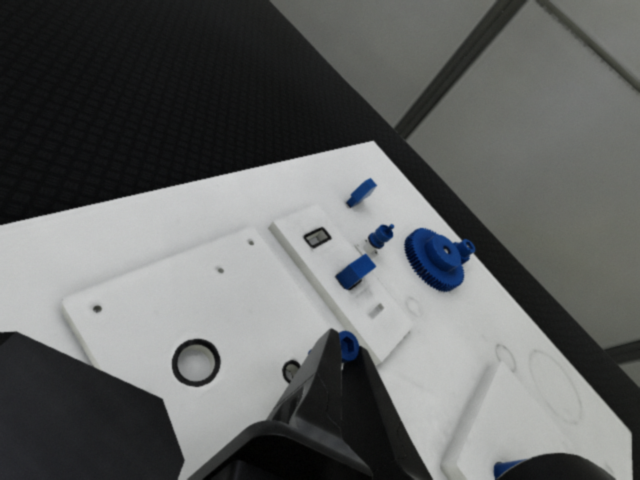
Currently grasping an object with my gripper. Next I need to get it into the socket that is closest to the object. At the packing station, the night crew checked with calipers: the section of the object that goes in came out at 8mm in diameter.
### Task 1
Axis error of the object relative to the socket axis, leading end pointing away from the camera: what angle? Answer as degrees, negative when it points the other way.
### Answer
4

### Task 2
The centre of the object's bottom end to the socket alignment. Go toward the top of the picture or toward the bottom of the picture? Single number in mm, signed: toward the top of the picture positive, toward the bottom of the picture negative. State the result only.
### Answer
-0.3

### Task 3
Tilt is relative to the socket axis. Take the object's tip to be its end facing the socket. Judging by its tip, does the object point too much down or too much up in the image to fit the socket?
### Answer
up

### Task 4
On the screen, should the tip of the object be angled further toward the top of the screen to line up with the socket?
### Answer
No
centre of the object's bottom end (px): [314, 357]
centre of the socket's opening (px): [293, 372]
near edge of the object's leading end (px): [308, 361]
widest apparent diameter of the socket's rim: 18 px
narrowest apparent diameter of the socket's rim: 15 px
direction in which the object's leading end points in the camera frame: [-0.52, 0.42, 0.74]
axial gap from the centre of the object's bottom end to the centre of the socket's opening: 23.0 mm
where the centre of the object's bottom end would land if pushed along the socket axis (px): [292, 371]
